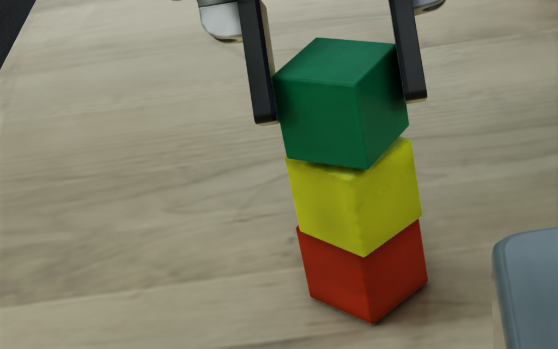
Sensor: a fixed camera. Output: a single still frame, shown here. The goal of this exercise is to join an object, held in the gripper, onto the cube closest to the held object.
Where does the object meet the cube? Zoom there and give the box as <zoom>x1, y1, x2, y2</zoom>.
<zoom>270, 0, 510, 240</zoom>
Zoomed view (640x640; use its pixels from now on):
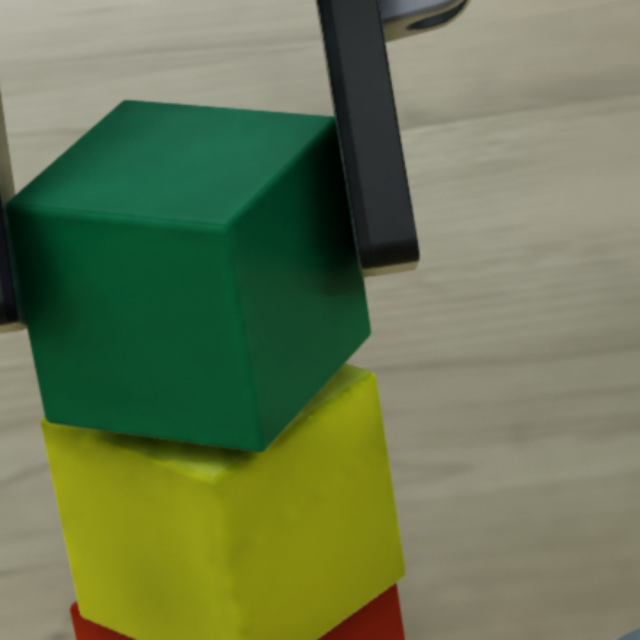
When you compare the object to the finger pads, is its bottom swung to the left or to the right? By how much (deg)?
0°
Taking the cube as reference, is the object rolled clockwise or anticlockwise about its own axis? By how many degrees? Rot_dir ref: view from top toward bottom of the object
Anticlockwise, 16°
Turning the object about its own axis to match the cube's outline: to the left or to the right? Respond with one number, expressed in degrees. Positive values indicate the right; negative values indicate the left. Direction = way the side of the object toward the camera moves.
-16
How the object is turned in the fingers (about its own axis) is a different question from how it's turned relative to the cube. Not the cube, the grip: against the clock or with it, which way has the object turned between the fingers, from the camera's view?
with
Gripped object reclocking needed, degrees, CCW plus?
+30°
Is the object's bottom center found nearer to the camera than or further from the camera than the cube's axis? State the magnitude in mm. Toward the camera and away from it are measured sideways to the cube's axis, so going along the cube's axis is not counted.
Nearer, 2 mm
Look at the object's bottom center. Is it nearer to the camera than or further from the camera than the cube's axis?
Nearer
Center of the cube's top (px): (206, 393)
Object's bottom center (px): (210, 380)
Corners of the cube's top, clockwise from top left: (34, 417), (199, 313), (380, 370), (213, 481)
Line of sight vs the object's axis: 62°
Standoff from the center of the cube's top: 3 mm
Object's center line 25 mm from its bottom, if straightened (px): (176, 192)
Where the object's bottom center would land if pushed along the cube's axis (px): (213, 398)
